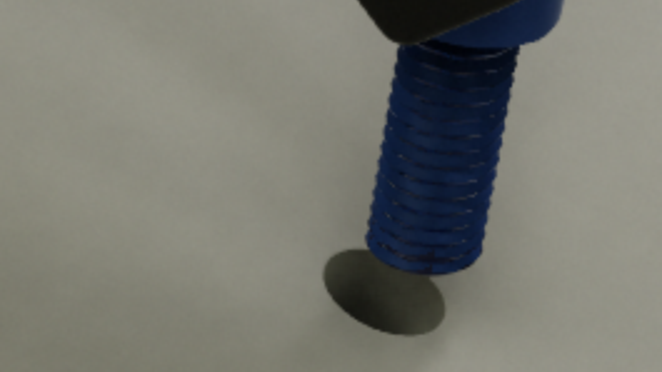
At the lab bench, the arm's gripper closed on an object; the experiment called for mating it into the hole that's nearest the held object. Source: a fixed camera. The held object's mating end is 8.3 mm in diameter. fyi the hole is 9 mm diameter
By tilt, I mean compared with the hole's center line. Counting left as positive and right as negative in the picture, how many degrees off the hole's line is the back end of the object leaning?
12°

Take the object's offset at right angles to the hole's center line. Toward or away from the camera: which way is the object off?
Away from the camera

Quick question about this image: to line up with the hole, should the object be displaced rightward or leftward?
It should be displaced leftward.

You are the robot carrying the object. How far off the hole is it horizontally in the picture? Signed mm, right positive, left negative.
+1.1 mm

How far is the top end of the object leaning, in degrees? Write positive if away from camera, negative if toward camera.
+2°

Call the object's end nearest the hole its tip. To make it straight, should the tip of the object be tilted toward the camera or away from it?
The tip should be tilted 2° away from the camera.

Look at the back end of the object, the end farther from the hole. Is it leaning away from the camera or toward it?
Away
